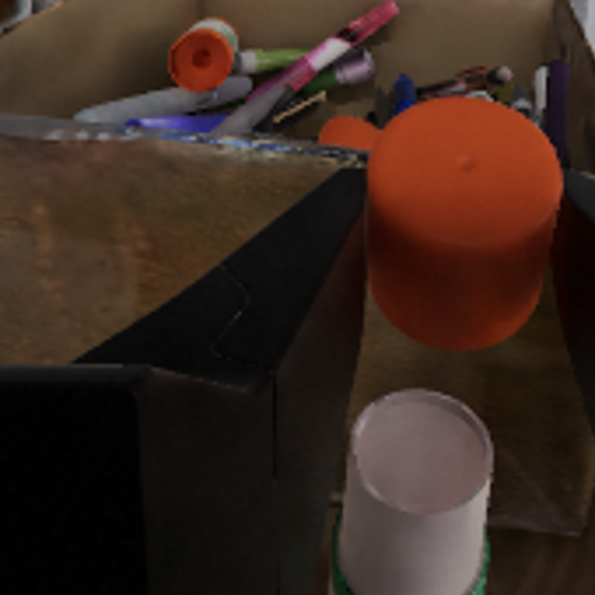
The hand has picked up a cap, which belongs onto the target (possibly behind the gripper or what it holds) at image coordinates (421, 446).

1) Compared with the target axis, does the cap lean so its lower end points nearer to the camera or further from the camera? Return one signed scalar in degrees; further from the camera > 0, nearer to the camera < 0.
+22
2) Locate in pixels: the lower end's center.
(454, 264)
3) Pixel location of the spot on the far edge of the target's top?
(428, 389)
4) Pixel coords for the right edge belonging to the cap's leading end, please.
(542, 276)
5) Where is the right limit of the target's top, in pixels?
(493, 457)
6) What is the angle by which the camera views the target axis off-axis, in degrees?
44°
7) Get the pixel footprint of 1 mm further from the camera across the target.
5.4
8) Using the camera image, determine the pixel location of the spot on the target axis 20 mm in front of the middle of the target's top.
(433, 340)
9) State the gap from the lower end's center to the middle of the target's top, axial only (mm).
33.4 mm
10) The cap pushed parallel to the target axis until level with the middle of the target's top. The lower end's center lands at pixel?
(433, 446)
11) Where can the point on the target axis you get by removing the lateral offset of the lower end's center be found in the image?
(442, 264)
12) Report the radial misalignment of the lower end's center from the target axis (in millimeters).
1.9 mm
